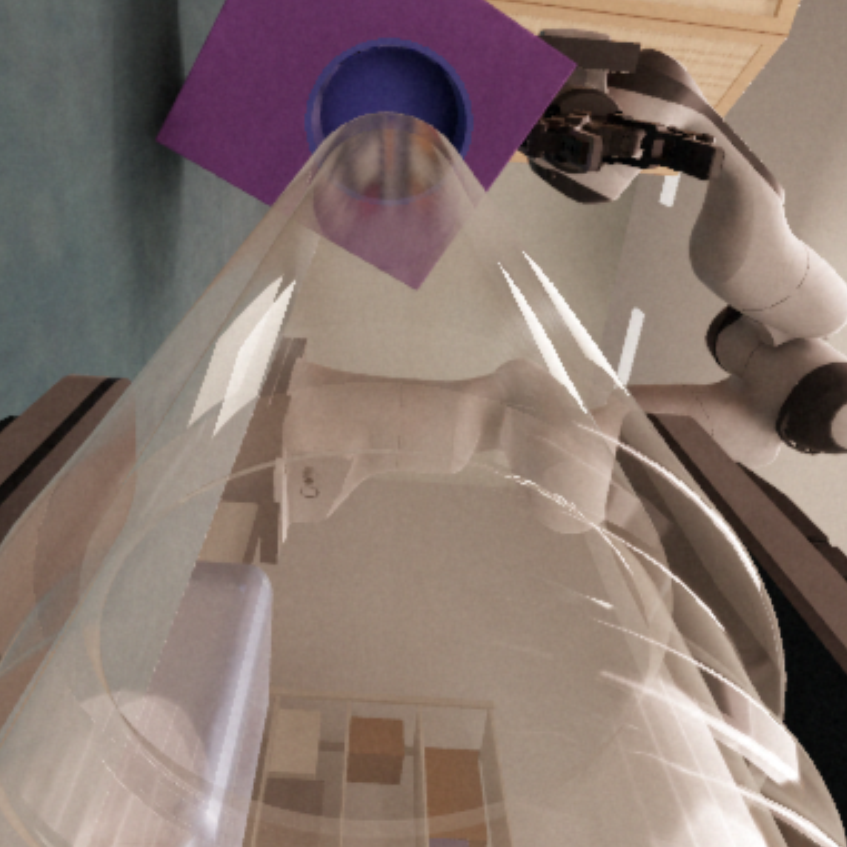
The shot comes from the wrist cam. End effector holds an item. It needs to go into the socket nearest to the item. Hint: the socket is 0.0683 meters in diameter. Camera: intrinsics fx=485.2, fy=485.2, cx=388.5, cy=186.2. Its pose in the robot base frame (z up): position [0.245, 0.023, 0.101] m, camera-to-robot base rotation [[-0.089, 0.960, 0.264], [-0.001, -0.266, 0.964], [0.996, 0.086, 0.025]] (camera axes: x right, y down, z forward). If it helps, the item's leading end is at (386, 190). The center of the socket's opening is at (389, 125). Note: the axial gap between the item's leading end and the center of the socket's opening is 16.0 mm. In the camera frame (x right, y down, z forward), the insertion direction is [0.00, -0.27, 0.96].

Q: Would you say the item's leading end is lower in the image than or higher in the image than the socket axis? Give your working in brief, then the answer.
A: Leading end at (386, 190), socket at (389, 125)
Gap along the axis ≈ 16.0 mm
Pushed straight in, it lands at (386, 180)
Its miss has a component of 54.9 px toward the bottom of the picture
Scale that way ≈ 2.19 px/mm
Offset = 54.9 / 2.19 = 25.1 mm
So: Lower
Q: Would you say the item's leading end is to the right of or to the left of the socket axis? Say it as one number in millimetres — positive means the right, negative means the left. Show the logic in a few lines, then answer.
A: Leading end at (386, 190), socket at (389, 125)
Gap along the axis ≈ 16.0 mm
Pushed straight in, it lands at (386, 180)
Its miss has a component of 2.4 px to the left
Scale that way ≈ 2.23 px/mm
Offset = 2.4 / 2.23 = 1.1 mm
So: -1.1
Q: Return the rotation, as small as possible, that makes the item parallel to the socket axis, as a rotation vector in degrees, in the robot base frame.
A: [0, 0, 0]
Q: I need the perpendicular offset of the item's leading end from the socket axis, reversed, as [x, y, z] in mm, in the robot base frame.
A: [-25.1, 0.0, -1.2]
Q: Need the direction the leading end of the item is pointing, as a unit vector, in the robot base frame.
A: [0.01, 1.00, 0.00]
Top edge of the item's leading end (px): (386, 111)
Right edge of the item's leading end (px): (464, 190)
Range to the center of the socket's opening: 21.6 cm
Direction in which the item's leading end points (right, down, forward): [0.00, -0.26, 0.97]
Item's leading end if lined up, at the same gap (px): (389, 131)
